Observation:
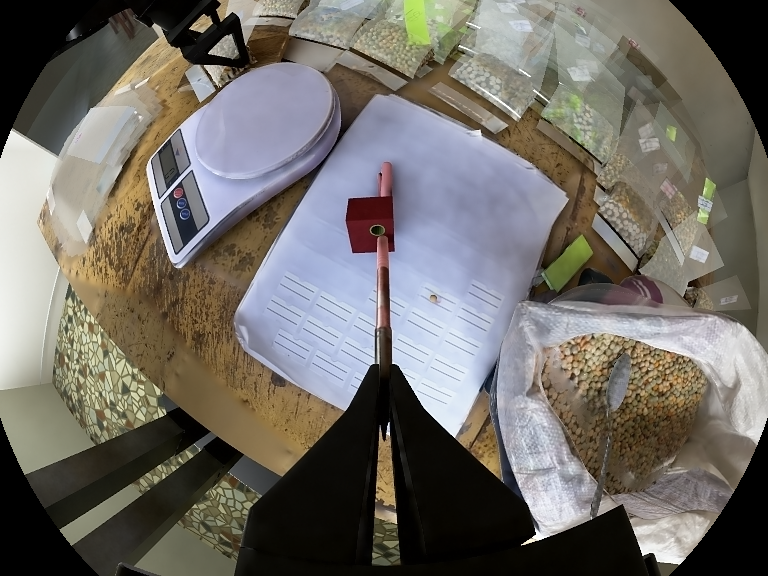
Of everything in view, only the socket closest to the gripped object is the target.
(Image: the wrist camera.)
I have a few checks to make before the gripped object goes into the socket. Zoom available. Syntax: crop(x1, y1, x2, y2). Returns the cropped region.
crop(340, 190, 440, 290)
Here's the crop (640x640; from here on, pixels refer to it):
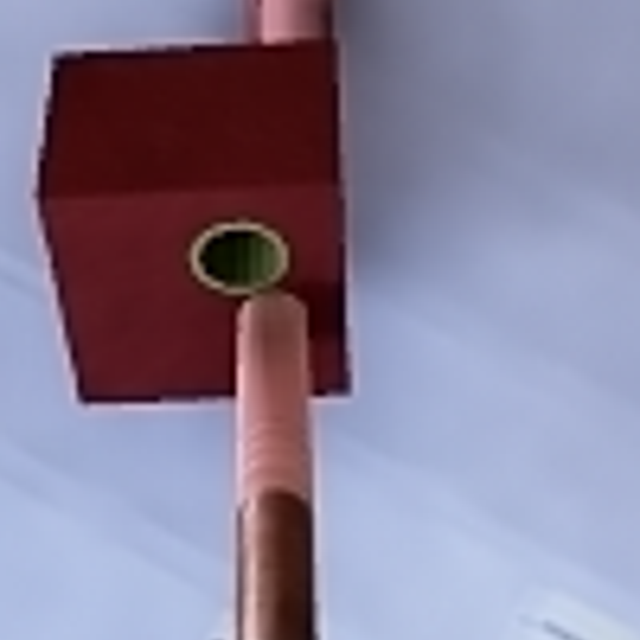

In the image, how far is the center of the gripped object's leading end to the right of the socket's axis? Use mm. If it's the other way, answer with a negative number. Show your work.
Leading end at [273, 311], socket at [239, 258]
Gap along the axis ≈ 1.4 mm
Pushed straight in, it lands at [273, 302]
Its miss has a component of 34.9 px right
Scale that way ≈ 9.96 px/mm
Offset = 34.9 / 9.96 = 3.5 mm
Answer: +3.5

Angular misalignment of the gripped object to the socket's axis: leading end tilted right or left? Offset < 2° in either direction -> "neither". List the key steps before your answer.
Leading end at [273, 311]
30 mm back along its center line: [274, 508]
If it were straight, that would be at [274, 550]
The difference has a component of 0.3 px left
At about 11.14 px/mm, that's 0.3 / 11.14 = 0.0 mm
Its back end leans asin(0.0 / 30) = 0° that way
Answer: neither

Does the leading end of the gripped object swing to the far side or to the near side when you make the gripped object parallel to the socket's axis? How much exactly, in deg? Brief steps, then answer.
If it were straight, the gripped object would be seen about 46° from end-on
It's seen about 35° from end-on
Its back end leans 46 - 35 = 11° to the near side, so its leading end points to the far side
Answer: near side, 11°

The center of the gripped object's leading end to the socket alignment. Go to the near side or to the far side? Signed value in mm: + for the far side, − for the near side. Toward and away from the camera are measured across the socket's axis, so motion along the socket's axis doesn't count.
-6.3

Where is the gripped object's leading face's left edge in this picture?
[240, 311]

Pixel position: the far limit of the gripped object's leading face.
[273, 338]

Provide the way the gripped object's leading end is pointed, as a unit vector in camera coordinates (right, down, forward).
[-0.01, -0.71, 0.70]

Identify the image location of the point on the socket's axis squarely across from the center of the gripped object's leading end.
[239, 268]
